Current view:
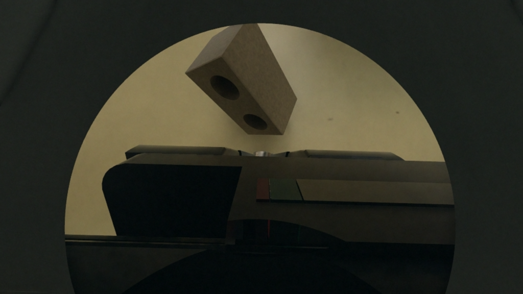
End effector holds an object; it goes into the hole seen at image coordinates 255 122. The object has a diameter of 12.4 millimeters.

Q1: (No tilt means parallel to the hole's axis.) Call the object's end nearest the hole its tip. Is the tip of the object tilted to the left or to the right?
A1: The tip is tilted to the left.
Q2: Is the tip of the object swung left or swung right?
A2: It's swung left.
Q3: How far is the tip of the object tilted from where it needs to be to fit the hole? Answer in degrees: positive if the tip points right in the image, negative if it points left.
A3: -22°
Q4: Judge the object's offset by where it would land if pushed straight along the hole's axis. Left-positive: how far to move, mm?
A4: 12.5 mm
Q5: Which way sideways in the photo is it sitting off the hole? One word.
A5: right
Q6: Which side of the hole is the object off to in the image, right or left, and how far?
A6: Right, 12.5 mm
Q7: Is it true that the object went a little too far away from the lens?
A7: Yes
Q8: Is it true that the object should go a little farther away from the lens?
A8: No
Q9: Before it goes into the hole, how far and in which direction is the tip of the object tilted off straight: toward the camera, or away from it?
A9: 10° toward the camera
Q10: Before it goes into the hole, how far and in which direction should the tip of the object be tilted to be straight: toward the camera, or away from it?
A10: 10° away from the camera
